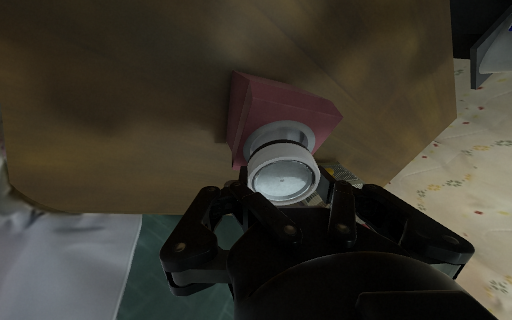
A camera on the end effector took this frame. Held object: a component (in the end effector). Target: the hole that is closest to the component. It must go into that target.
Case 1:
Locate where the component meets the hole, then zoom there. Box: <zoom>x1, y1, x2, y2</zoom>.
<zoom>190, 100, 310, 220</zoom>
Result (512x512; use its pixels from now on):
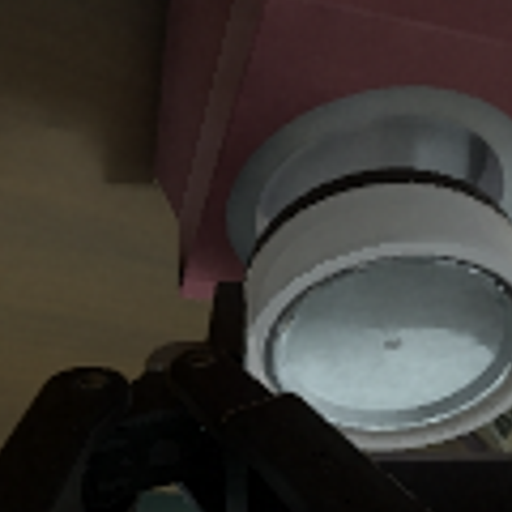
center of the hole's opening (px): [379, 213]
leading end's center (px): [380, 281]
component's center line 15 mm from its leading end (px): [389, 323]
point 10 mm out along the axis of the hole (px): [386, 239]
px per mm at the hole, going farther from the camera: 2.3
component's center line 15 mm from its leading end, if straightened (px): [392, 330]
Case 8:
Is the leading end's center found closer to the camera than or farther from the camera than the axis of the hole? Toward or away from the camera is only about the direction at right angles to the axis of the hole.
closer
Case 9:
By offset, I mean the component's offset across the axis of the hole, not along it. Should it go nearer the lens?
No
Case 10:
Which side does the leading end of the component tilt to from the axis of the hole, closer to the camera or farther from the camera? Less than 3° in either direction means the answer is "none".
farther
